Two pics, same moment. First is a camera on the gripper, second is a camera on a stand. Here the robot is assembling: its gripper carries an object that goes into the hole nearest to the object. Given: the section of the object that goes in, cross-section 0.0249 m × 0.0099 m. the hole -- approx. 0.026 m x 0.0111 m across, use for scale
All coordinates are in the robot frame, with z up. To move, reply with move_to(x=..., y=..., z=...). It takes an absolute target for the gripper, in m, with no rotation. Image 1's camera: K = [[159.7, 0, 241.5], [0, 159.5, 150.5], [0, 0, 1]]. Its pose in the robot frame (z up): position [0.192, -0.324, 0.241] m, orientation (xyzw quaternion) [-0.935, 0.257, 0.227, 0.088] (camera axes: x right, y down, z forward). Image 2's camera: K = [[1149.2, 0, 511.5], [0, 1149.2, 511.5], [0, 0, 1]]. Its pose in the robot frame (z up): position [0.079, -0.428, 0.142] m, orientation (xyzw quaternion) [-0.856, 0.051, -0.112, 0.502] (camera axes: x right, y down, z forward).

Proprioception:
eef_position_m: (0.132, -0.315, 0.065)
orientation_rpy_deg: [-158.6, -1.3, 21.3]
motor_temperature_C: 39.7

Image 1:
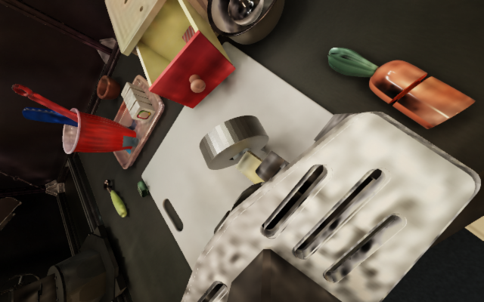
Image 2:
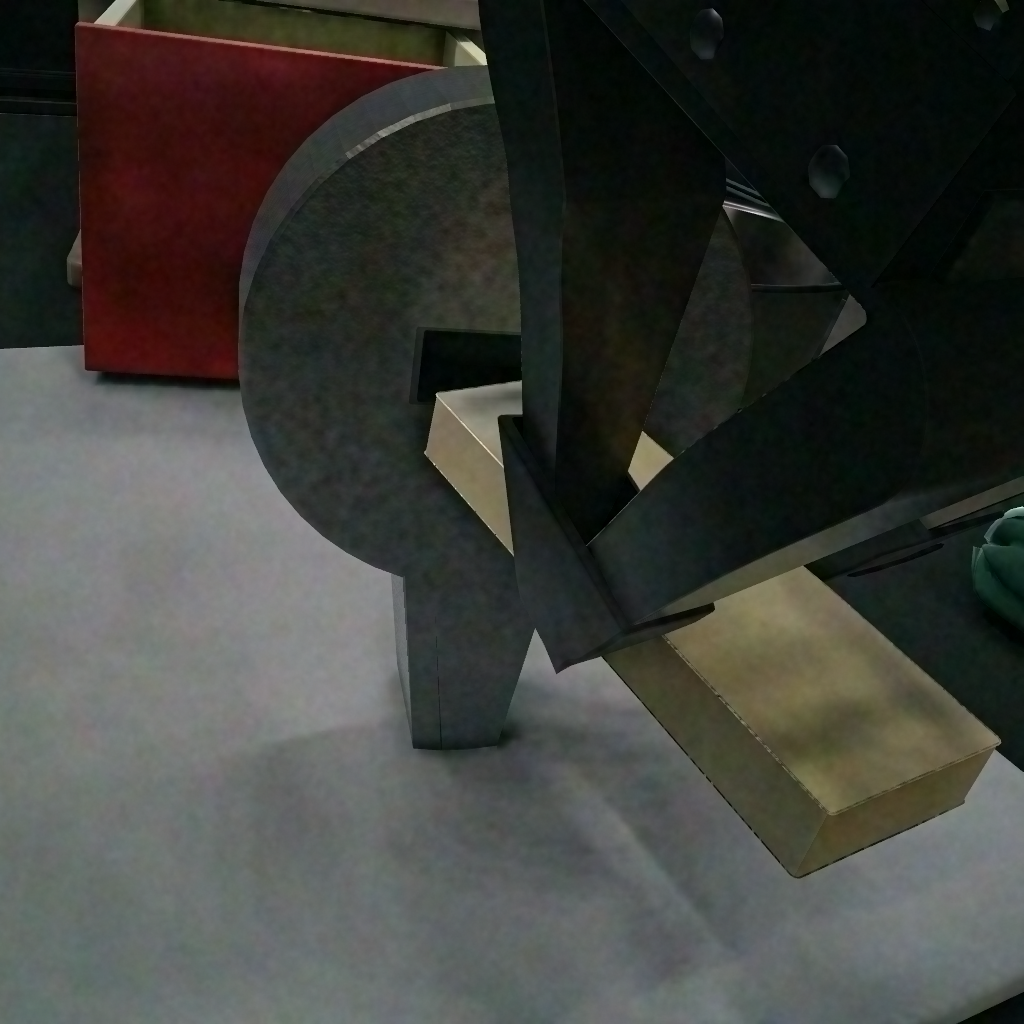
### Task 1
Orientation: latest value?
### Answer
[-158.6, -1.3, 21.3]
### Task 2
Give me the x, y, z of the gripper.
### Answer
(0.132, -0.315, 0.065)
